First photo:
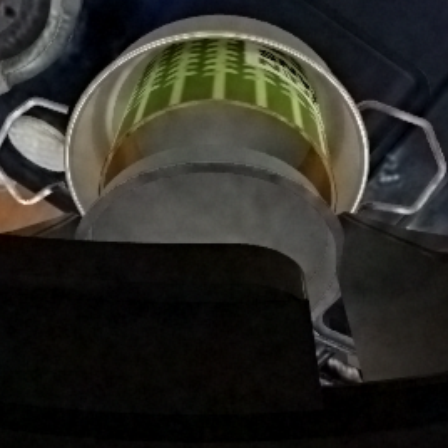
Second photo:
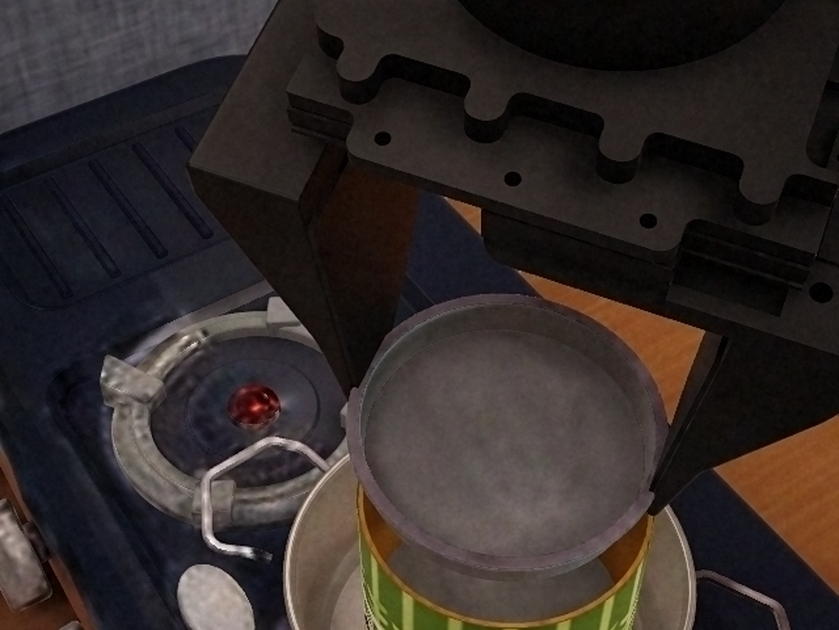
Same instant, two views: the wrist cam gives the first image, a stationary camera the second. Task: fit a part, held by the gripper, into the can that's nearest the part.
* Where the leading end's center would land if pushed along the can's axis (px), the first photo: (212, 205)
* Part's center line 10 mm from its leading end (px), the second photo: (507, 423)
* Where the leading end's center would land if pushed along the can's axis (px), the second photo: (500, 495)
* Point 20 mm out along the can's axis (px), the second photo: (510, 438)
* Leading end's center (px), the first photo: (209, 240)

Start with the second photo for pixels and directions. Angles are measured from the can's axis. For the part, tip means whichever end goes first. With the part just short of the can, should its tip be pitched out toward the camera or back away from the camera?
Out toward the camera
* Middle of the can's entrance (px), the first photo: (216, 205)
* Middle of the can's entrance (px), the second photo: (505, 496)
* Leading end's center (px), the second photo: (504, 450)
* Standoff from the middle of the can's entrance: 16 mm
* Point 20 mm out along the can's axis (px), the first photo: (214, 250)

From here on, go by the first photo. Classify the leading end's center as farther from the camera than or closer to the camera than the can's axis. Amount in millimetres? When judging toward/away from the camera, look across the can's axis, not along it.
0 mm
